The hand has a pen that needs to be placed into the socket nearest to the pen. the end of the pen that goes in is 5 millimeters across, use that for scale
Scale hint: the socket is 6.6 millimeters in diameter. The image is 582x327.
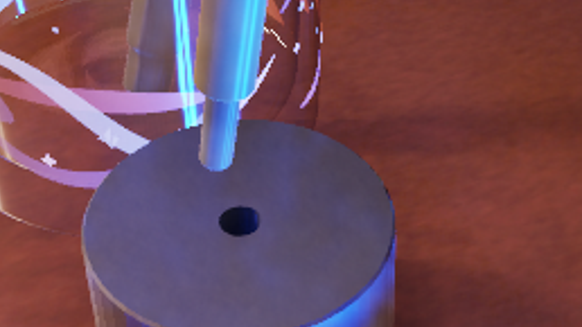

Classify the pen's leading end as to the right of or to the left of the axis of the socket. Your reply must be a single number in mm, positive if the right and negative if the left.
-3
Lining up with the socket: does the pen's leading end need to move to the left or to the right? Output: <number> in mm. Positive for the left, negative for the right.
-3
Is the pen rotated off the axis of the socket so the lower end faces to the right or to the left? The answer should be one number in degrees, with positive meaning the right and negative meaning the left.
-9
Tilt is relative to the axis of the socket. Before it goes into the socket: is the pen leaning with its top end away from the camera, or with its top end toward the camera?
away
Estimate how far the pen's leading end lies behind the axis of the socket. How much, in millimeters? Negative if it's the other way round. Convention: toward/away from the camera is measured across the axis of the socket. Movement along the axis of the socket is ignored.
-6
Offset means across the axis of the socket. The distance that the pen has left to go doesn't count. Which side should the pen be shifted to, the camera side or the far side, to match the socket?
The far side, 6 mm.
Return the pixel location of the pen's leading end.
(215,161)
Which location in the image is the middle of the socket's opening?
(240,221)
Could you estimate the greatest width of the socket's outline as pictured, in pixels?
42
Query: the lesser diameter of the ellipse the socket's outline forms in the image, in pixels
30
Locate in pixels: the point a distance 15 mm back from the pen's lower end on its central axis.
(224,80)
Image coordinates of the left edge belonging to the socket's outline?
(218,222)
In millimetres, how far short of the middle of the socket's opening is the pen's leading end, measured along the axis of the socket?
19 mm
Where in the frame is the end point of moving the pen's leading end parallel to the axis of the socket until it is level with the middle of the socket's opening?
(223,250)
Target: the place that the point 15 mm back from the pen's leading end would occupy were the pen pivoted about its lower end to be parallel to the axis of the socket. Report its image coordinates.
(208,83)
